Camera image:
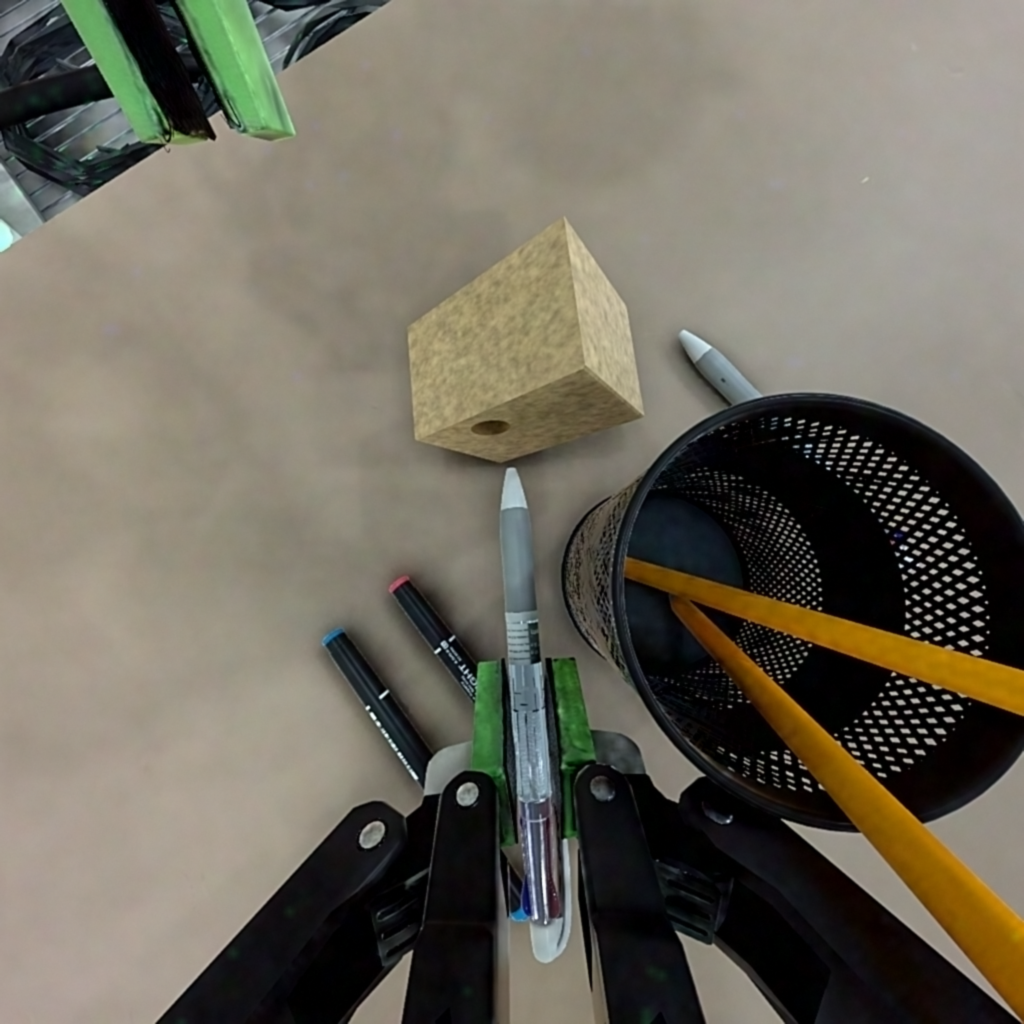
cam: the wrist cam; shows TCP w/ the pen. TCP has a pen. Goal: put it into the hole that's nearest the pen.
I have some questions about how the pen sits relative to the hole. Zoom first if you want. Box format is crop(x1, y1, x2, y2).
crop(450, 380, 660, 590)
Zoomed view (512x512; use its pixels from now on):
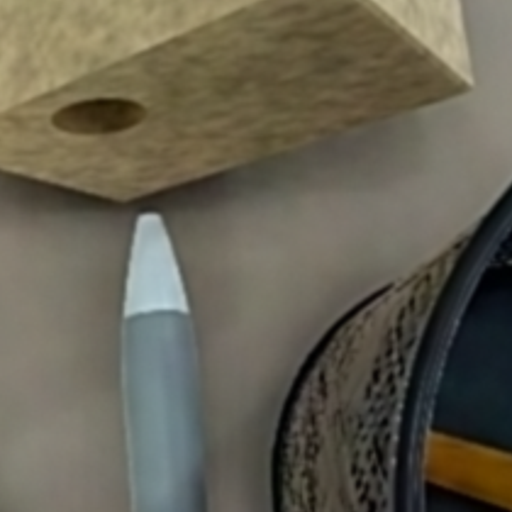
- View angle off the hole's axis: 69°
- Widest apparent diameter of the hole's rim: 97 px
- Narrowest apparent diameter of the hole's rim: 36 px
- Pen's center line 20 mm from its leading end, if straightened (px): [163, 349]
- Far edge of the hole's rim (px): [102, 134]

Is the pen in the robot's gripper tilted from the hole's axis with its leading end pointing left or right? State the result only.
Right

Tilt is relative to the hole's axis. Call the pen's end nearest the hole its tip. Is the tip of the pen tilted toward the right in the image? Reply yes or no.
yes

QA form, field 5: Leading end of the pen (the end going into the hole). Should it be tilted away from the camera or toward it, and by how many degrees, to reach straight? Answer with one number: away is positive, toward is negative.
-4°
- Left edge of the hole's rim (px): [50, 122]

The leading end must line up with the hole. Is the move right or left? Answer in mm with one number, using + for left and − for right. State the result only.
5.9

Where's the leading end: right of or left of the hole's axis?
Right

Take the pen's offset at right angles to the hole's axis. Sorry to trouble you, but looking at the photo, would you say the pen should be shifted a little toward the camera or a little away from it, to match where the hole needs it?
toward
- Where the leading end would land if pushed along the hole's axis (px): [139, 126]
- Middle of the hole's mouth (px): [99, 117]
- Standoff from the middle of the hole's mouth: 14.3 mm
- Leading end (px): [149, 216]
